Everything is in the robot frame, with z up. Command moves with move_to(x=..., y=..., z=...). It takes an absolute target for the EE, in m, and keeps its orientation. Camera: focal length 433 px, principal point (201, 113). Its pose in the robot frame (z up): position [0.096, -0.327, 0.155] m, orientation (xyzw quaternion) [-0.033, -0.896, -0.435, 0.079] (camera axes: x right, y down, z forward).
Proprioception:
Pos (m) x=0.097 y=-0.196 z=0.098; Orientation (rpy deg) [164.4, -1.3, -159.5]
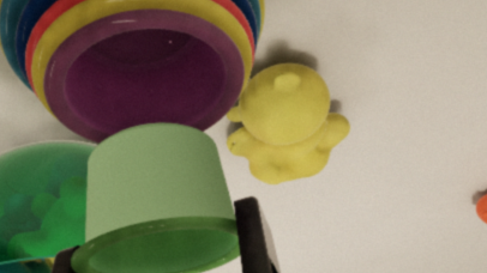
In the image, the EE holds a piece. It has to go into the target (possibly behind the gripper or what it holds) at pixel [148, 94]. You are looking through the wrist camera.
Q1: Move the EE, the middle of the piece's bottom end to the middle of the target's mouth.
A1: move_to(x=0.096, y=-0.226, z=0.096)

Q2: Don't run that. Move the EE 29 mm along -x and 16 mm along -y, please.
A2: move_to(x=0.068, y=-0.212, z=0.098)
